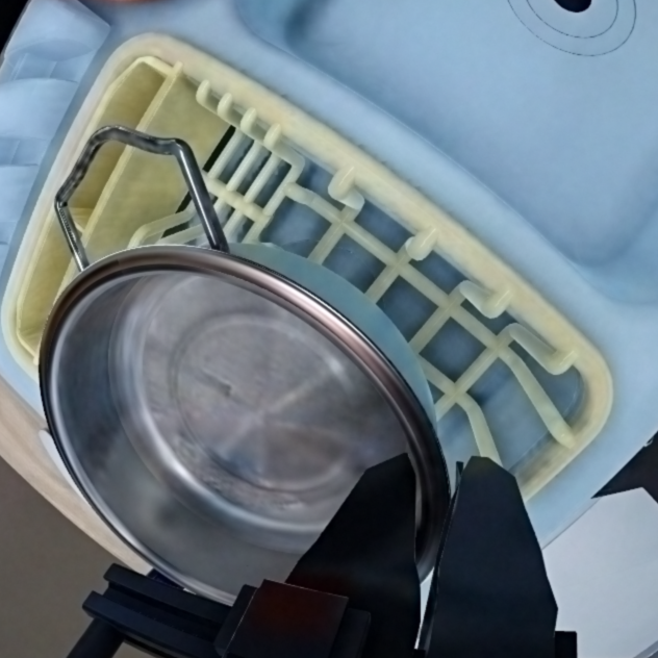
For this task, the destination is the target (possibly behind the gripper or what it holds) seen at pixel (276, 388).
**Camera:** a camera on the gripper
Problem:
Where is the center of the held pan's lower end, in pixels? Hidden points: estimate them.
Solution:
(261, 412)

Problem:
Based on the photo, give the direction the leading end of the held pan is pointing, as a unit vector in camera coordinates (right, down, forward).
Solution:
[0.33, -0.40, 0.86]

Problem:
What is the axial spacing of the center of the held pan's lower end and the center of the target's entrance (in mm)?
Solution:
15 mm

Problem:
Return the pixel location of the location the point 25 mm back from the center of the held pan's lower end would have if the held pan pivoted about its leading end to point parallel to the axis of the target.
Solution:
(225, 461)

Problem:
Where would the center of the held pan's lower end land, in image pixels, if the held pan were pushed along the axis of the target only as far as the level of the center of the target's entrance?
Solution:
(277, 391)

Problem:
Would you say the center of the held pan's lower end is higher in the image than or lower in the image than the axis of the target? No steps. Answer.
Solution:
lower

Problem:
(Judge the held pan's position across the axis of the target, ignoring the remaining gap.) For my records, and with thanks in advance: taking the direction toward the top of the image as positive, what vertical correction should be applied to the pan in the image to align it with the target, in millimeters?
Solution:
+1 mm

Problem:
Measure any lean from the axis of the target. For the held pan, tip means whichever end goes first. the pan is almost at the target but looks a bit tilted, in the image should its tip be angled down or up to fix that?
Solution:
its tip should be angled down.

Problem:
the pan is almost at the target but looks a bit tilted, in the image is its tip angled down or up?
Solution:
its tip is angled up.
